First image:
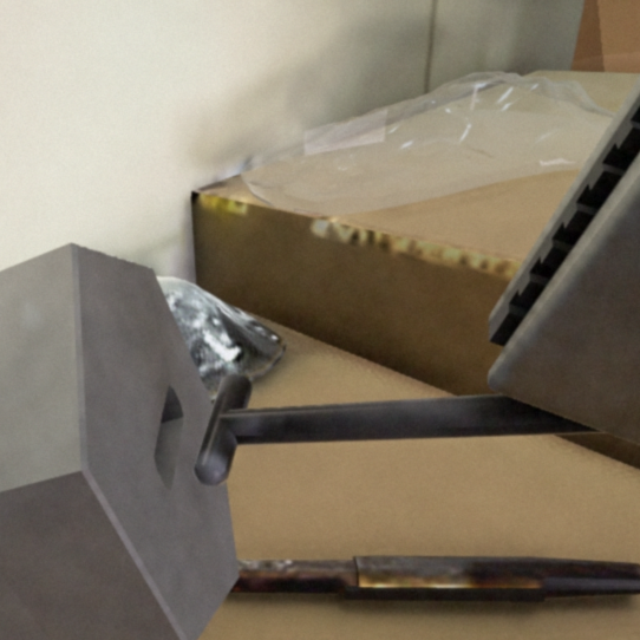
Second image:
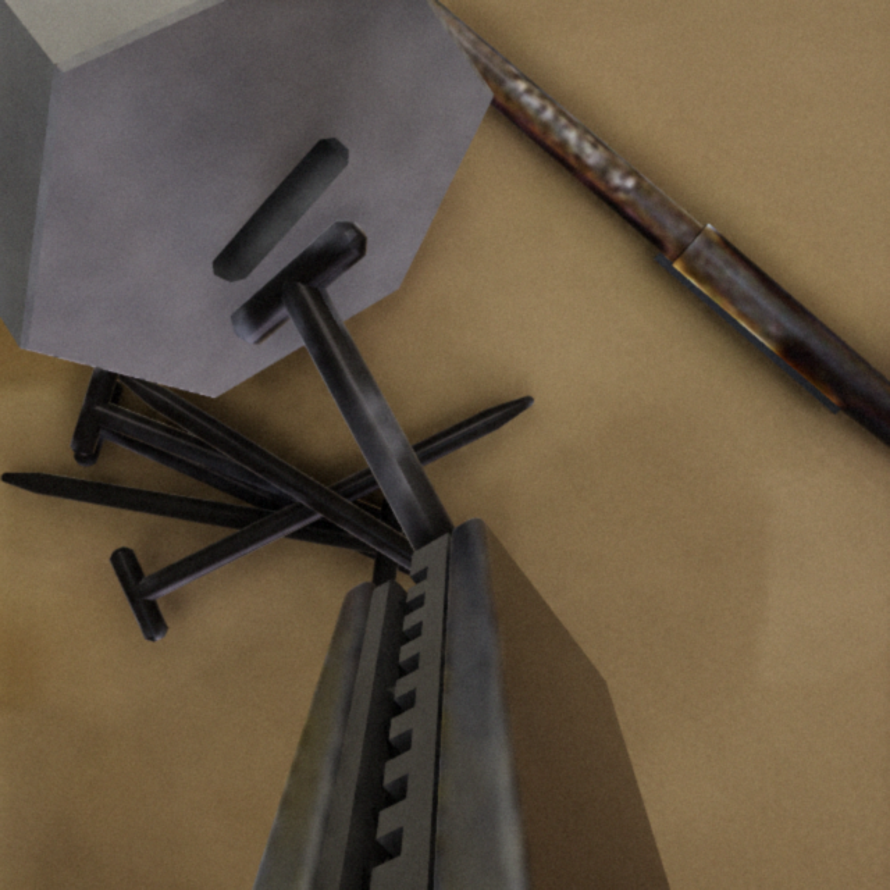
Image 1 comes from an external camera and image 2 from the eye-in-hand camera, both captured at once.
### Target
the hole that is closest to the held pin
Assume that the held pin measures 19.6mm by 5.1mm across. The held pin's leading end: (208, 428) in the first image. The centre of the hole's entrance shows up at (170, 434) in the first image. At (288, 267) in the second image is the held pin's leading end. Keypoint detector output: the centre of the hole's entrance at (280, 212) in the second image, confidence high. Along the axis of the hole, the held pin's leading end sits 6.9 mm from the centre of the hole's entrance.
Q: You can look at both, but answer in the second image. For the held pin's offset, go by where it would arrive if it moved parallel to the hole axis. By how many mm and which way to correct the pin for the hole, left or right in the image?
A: 3 mm right

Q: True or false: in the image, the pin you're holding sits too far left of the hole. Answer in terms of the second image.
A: True

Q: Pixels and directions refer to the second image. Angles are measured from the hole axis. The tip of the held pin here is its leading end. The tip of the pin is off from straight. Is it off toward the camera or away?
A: toward

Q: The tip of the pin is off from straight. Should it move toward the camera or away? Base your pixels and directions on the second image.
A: away

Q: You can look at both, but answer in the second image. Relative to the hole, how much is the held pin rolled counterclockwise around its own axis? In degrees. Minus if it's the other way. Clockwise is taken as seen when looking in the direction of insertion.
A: 9.3

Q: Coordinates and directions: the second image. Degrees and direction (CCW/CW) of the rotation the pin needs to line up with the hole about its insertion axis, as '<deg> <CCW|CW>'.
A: 9.3 CW

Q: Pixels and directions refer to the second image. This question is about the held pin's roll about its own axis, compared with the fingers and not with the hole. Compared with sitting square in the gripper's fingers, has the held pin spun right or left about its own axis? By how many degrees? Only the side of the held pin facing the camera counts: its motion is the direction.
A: left, 10.1°
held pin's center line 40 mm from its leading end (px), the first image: (530, 413)
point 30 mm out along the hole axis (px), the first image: (374, 379)
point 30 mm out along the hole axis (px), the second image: (434, 393)
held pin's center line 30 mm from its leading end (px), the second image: (412, 498)
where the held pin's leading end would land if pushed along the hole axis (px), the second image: (256, 228)
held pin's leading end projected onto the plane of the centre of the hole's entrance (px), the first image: (164, 440)

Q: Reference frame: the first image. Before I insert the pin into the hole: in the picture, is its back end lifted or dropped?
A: Dropped

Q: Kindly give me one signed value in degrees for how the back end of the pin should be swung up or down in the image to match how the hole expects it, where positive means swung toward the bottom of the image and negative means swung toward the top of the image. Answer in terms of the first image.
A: -11.6°

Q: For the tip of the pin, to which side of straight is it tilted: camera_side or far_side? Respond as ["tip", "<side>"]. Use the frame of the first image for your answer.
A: ["tip", "far_side"]

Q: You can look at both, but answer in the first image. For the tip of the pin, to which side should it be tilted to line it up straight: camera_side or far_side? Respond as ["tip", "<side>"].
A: ["tip", "camera_side"]
